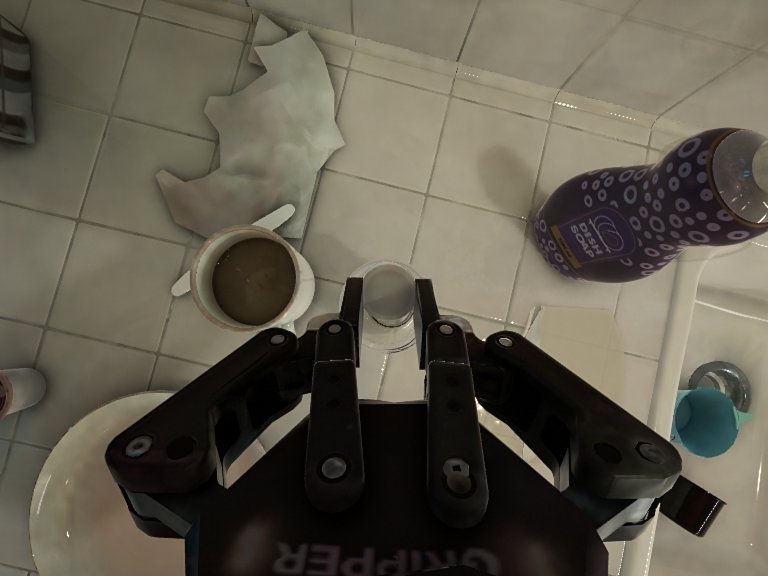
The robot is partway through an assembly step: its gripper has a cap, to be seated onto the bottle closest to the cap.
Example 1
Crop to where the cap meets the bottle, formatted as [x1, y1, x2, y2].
[320, 250, 430, 360]
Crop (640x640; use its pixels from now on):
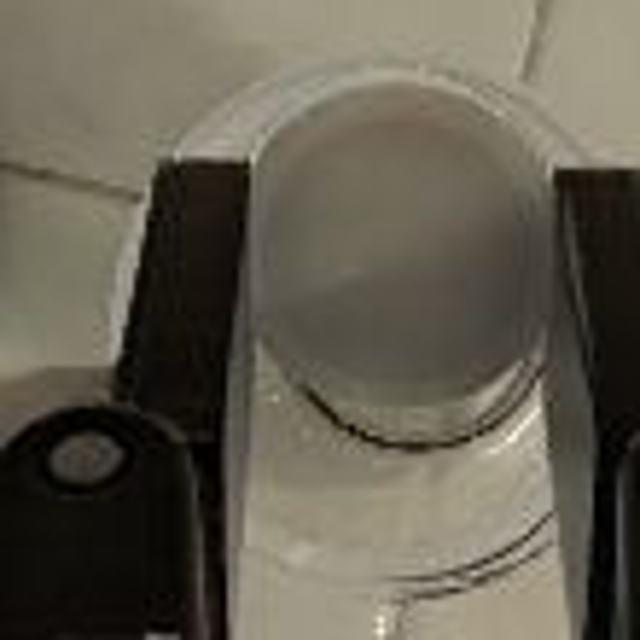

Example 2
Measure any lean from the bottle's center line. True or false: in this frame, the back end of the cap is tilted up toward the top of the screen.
False

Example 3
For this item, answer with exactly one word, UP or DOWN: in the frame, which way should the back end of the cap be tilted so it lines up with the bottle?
UP
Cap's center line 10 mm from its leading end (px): (396, 246)
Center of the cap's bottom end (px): (392, 226)
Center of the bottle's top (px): (419, 312)
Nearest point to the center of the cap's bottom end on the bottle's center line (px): (442, 305)
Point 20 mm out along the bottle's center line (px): (435, 307)
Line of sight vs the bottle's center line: 4°

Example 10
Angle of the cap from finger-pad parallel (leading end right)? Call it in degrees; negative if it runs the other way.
-1

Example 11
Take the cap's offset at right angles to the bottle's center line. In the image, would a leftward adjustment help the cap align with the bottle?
No

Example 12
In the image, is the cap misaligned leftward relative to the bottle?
Yes
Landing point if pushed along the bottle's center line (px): (375, 243)
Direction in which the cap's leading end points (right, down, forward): [-0.02, -0.15, 0.99]
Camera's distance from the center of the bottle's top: 21.0 cm

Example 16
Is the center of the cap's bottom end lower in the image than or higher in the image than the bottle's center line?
Higher
